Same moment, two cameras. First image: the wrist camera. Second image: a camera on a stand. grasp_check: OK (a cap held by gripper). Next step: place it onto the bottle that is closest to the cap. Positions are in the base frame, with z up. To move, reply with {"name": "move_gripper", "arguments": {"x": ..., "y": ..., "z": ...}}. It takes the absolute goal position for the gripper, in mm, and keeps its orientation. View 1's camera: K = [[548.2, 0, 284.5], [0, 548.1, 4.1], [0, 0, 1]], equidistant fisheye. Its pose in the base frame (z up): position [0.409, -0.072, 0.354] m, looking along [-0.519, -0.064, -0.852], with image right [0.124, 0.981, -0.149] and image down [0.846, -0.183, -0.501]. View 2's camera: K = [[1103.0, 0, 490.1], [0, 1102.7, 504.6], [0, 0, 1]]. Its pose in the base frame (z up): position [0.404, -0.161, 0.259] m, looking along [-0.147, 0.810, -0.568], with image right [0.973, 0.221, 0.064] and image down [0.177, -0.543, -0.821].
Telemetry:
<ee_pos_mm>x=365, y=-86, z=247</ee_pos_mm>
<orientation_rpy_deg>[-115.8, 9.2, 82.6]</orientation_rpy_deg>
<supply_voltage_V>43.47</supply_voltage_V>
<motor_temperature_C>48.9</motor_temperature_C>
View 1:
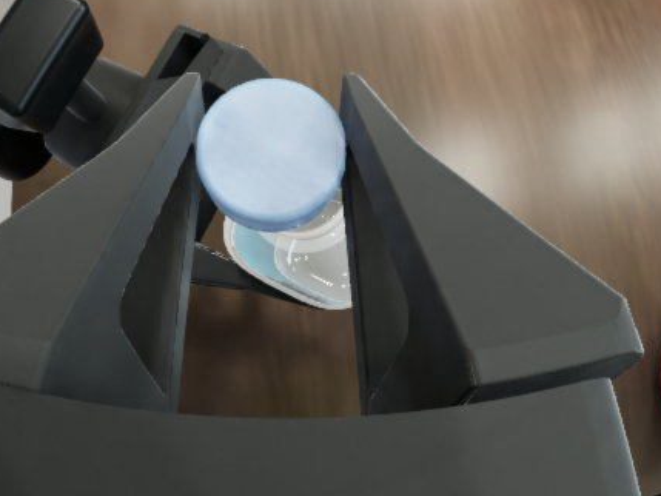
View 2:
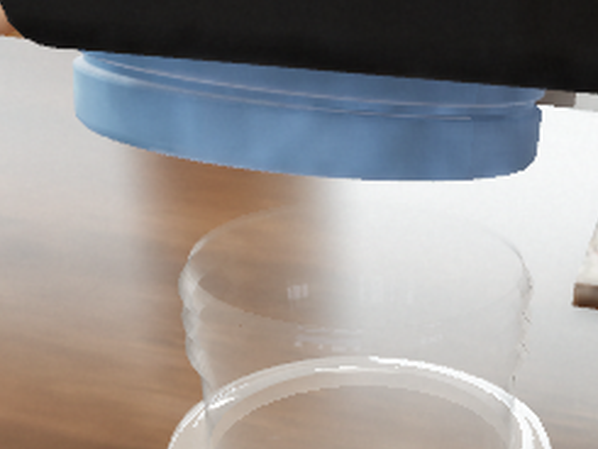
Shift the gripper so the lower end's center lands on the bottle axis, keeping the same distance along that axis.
{"name": "move_gripper", "arguments": {"x": 367, "y": -82, "z": 247}}

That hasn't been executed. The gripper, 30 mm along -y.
{"name": "move_gripper", "arguments": {"x": 365, "y": -116, "z": 247}}

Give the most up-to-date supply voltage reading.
43.47 V
